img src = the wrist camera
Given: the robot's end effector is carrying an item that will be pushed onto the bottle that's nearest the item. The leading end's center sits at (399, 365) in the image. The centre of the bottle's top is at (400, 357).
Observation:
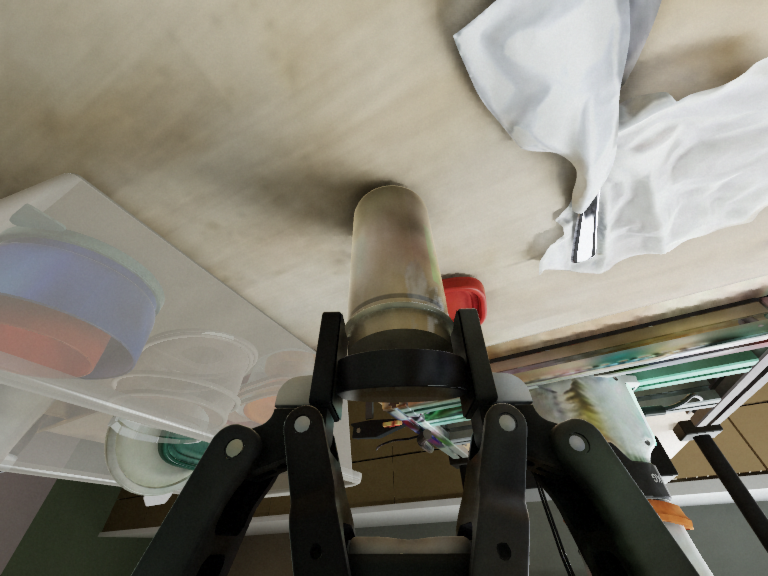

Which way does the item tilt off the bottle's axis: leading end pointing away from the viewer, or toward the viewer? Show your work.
Leading end at (399, 365)
10 mm back along its center line: (400, 391)
If it were straight, that would be at (401, 389)
The difference has a component of 2.8 px away from the viewer
At about 1.08 px/mm, that's 2.8 / 1.08 = 2.6 mm
Its back end leans asin(2.6 / 10) = 15° that way, so its leading end points toward the viewer
So: toward
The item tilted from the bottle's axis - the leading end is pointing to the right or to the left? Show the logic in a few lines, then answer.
Leading end at (399, 365)
10 mm back along its center line: (400, 391)
If it were straight, that would be at (401, 389)
The difference has a component of 0.8 px to the left
At about 2.68 px/mm, that's 0.8 / 2.68 = 0.3 mm
Its back end leans asin(0.3 / 10) = 2° that way, so its leading end points to the right
So: right
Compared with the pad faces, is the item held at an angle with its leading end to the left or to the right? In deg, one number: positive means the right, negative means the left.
0
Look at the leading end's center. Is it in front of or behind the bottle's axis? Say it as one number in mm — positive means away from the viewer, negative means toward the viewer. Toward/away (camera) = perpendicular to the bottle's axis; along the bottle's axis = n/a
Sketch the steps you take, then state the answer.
Leading end at (399, 365), bottle at (400, 357)
Gap along the axis ≈ 7.4 mm
Pushed straight on, it lands at (398, 348)
Its miss has a component of 9.6 px toward the viewer
Scale that way ≈ 1.19 px/mm
Offset = 9.6 / 1.19 = 8.1 mm
So: -8.1
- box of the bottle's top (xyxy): [347, 328, 452, 380]
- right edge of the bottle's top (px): (453, 354)
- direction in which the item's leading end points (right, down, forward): [-0.01, -0.90, 0.44]
